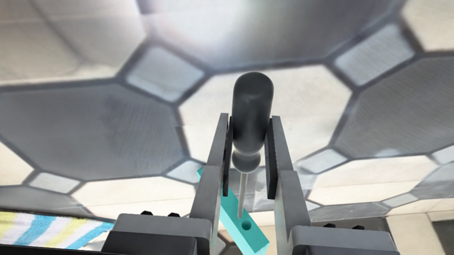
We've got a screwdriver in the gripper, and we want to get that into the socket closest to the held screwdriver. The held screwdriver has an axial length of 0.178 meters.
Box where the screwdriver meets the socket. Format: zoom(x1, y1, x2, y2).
zoom(190, 155, 290, 255)
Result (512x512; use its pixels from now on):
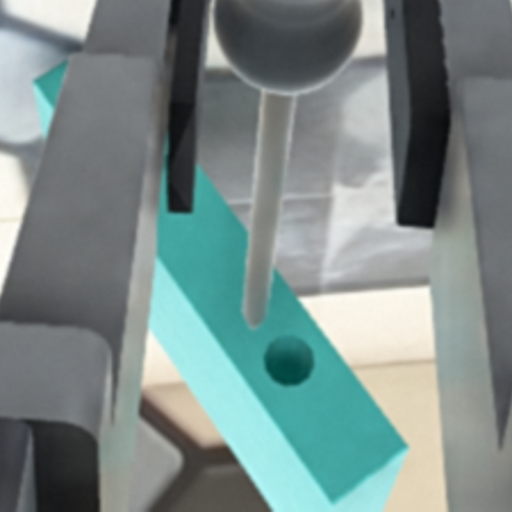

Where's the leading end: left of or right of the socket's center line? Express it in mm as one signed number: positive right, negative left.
-7.0

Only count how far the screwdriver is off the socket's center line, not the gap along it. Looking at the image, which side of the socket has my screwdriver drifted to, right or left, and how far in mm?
Left, 7.0 mm

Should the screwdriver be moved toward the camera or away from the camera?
toward the camera

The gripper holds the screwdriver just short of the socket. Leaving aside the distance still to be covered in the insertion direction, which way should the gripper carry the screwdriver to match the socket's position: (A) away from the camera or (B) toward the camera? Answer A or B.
B

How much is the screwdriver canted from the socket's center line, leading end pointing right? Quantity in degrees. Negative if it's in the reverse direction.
-1

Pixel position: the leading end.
(253, 326)

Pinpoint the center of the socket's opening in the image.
(289, 360)

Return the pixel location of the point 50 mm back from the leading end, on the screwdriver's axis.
(265, 218)

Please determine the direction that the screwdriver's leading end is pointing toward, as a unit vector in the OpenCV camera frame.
[0.00, 0.57, 0.82]

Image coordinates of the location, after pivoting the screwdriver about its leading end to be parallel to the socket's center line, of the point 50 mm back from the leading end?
(261, 220)

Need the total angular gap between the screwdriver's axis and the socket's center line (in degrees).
1°
